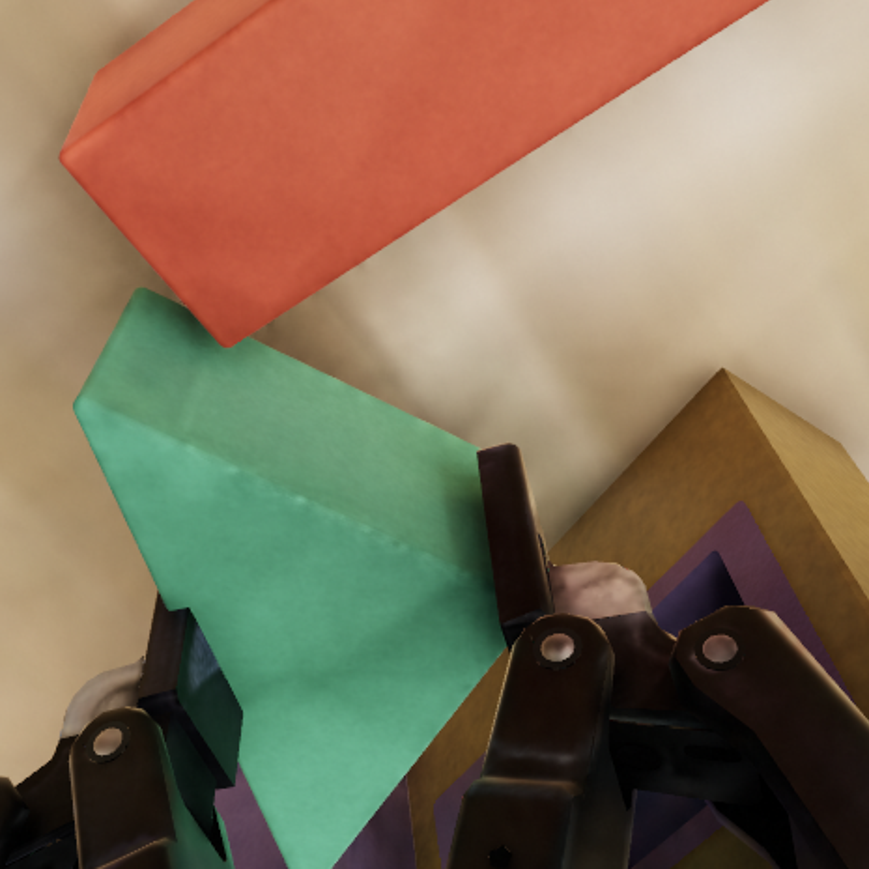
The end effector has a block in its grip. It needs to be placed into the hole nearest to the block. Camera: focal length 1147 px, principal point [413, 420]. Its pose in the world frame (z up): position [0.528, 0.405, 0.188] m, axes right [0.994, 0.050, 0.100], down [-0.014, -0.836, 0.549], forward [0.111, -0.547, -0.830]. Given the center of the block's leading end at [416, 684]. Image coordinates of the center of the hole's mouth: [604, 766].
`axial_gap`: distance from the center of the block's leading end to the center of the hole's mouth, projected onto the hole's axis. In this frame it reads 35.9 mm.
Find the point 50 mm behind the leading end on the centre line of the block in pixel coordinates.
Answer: [145, 568]
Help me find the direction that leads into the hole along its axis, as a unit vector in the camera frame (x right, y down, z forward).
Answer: [0.81, 0.44, 0.39]
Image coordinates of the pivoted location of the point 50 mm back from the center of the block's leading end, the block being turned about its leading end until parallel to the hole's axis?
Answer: [154, 571]
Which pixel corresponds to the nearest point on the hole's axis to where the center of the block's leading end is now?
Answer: [441, 696]
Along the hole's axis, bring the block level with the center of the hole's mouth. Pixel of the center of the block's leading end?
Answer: [575, 752]
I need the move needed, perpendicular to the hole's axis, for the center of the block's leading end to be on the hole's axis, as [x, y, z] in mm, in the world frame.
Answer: [3.0, 4.8, 7.5]
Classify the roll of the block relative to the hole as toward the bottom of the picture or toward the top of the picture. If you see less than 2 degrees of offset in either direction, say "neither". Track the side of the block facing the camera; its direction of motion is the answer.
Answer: neither
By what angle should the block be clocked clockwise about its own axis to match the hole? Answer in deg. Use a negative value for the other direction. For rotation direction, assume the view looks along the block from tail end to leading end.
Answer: -0.3
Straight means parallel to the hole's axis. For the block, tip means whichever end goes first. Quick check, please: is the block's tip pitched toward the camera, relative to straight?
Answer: Yes
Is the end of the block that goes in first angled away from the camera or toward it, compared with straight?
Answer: toward
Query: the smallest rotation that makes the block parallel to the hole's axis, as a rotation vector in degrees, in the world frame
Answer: [4, 6, -6]
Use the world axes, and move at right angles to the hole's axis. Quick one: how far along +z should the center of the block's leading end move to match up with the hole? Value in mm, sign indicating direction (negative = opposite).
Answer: 7.5
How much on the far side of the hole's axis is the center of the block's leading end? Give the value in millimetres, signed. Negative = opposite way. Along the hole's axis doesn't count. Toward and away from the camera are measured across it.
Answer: 9.4
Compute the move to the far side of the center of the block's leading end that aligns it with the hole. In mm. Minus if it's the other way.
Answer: -9.4
